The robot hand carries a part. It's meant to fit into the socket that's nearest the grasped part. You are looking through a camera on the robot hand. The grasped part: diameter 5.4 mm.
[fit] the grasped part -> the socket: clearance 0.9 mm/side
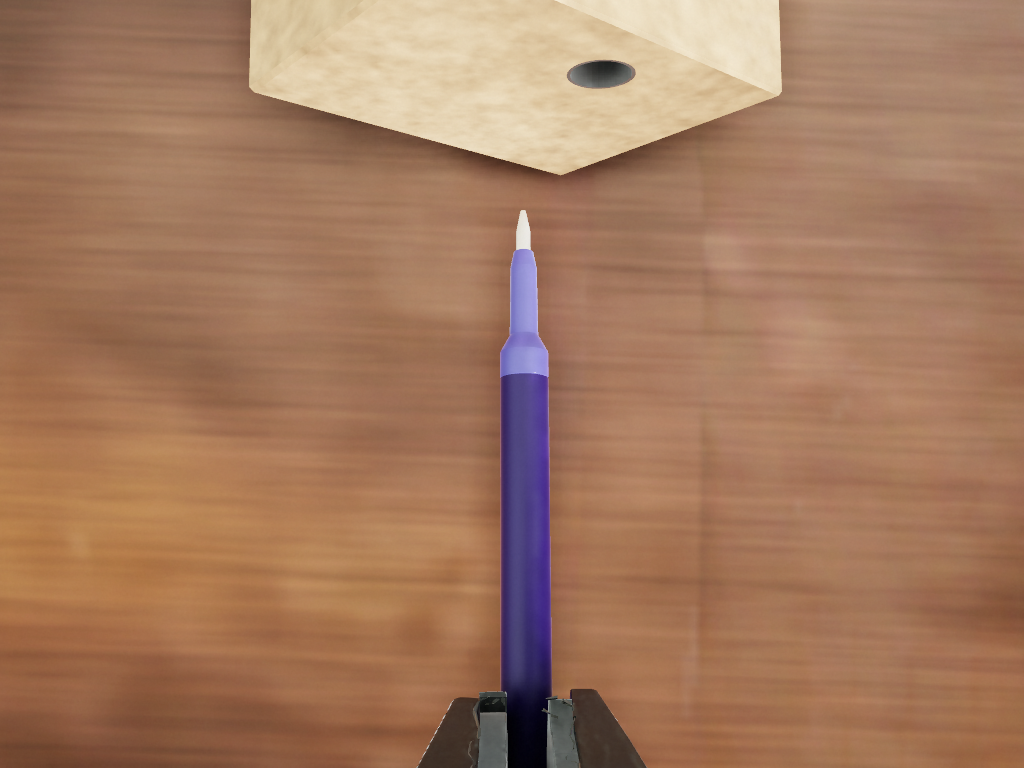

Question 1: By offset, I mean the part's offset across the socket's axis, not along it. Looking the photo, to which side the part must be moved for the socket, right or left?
Right

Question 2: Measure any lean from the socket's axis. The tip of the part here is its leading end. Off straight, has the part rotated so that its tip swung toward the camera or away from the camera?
Away from the camera

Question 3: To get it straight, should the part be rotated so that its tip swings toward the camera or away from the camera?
Toward the camera

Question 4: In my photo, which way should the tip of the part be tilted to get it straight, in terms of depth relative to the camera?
Toward the camera

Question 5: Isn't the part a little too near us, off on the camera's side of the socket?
No

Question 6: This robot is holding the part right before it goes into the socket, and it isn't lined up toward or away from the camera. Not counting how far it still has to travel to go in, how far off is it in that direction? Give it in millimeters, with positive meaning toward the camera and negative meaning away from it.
-1 mm
